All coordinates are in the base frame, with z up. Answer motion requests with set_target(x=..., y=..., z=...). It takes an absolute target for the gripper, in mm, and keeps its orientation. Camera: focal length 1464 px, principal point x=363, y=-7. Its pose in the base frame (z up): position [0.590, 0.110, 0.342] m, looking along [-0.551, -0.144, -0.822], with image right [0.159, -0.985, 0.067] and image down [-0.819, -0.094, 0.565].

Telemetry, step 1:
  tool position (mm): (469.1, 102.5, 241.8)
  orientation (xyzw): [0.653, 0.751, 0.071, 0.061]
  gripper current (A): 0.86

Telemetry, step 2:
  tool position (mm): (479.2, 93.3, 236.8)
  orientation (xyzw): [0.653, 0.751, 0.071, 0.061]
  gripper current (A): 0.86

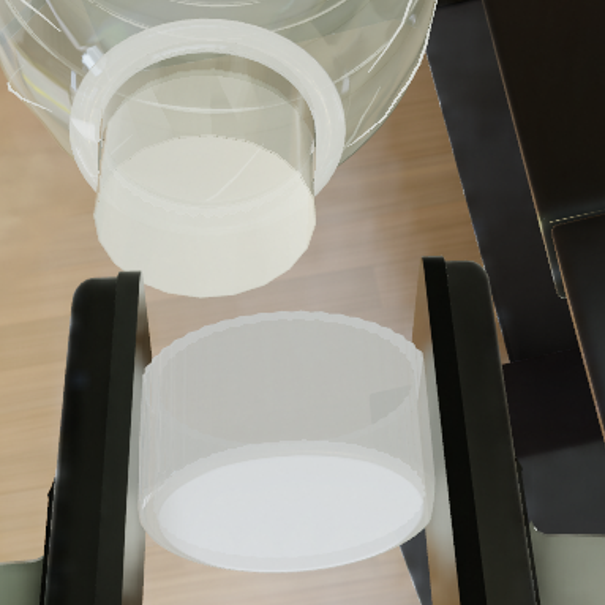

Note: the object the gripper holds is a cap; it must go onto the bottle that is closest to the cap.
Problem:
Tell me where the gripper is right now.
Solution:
(479.2, 93.3, 236.8)
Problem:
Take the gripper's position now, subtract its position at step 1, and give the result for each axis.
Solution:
(10.1, -9.2, -5.0)
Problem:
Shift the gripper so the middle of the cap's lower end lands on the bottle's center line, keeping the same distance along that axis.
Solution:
set_target(x=483.1, y=102.2, z=236.8)
